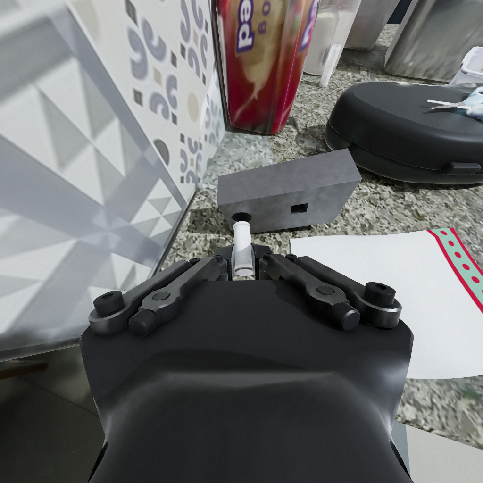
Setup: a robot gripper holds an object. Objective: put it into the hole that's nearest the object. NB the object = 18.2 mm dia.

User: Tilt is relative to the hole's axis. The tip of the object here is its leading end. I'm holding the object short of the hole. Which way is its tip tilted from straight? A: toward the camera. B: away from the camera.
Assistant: B

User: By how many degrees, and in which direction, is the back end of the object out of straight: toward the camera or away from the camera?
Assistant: 10°, toward the camera
